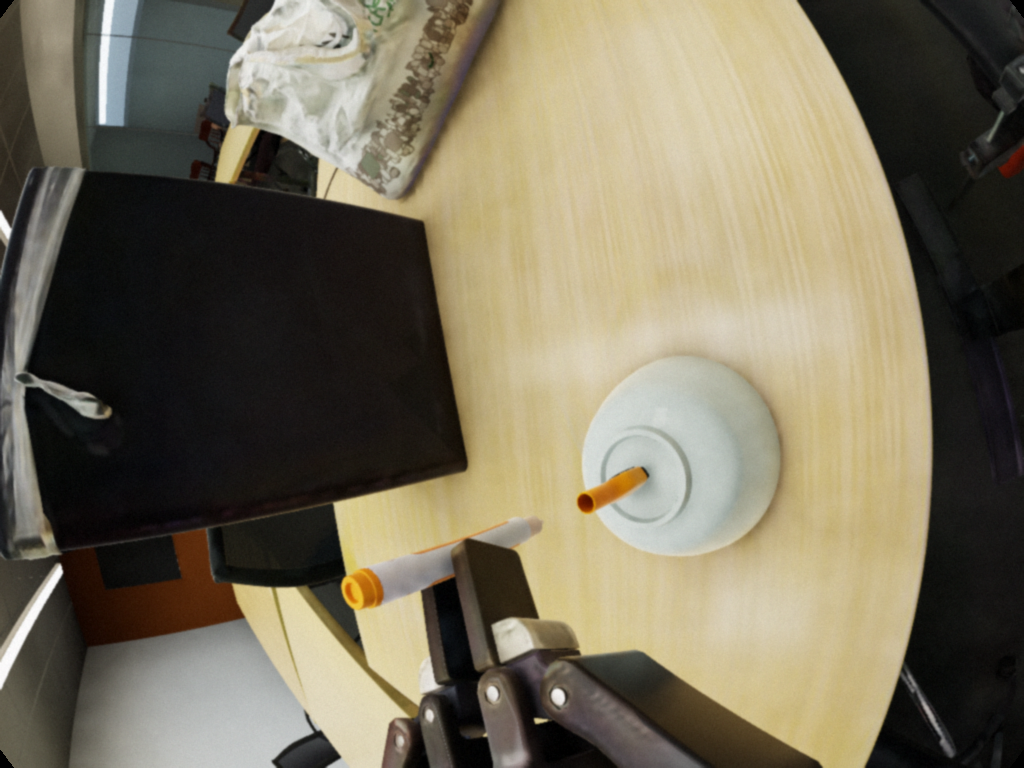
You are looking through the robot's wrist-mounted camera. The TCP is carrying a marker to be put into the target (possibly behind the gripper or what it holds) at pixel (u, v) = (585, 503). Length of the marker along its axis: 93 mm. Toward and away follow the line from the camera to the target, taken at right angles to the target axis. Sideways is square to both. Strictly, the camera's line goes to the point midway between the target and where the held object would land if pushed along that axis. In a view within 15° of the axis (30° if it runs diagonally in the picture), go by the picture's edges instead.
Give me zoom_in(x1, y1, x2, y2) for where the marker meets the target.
zoom_in(490, 430, 640, 580)
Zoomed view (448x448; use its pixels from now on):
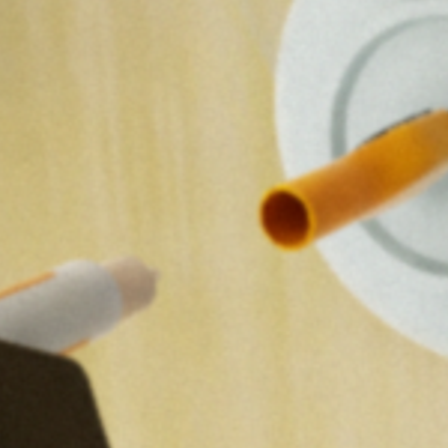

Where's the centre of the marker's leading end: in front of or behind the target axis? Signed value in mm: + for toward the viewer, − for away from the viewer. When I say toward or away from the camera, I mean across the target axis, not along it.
-2.2

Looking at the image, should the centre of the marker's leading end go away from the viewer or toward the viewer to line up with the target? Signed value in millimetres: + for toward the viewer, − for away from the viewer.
+2.2

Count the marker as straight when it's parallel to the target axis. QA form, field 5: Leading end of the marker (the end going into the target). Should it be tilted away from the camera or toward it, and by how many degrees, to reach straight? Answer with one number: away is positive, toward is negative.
-14°

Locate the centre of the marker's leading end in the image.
(156, 273)

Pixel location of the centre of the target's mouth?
(285, 219)

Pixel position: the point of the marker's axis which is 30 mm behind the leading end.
(32, 327)

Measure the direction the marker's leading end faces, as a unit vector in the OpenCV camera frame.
[0.53, 0.06, 0.85]

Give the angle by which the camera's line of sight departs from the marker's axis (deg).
31°

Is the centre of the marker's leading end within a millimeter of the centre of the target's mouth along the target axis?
no

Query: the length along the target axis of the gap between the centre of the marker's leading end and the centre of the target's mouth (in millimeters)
27.4 mm

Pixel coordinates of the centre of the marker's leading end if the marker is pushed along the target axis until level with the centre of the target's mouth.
(274, 222)

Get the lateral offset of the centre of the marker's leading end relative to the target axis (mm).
2.2 mm
